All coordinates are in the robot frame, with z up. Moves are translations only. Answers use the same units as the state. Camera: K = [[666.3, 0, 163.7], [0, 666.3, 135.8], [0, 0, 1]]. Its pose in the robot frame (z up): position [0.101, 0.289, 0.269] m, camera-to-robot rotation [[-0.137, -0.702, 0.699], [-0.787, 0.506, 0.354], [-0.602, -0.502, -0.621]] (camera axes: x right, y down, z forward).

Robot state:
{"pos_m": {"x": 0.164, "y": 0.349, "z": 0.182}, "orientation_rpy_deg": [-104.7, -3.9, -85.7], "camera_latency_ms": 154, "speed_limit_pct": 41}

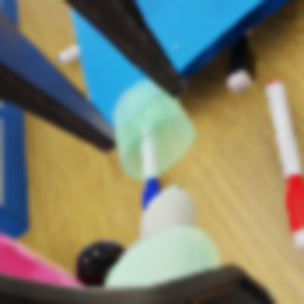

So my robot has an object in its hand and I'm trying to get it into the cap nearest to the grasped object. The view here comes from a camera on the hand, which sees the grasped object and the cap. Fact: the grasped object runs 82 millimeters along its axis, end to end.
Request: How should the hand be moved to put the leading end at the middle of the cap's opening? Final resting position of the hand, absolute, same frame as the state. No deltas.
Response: {"x": 0.196, "y": 0.360, "z": 0.167}
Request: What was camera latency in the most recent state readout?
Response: 154 ms
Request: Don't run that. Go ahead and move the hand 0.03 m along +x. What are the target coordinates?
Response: {"x": 0.194, "y": 0.349, "z": 0.182}
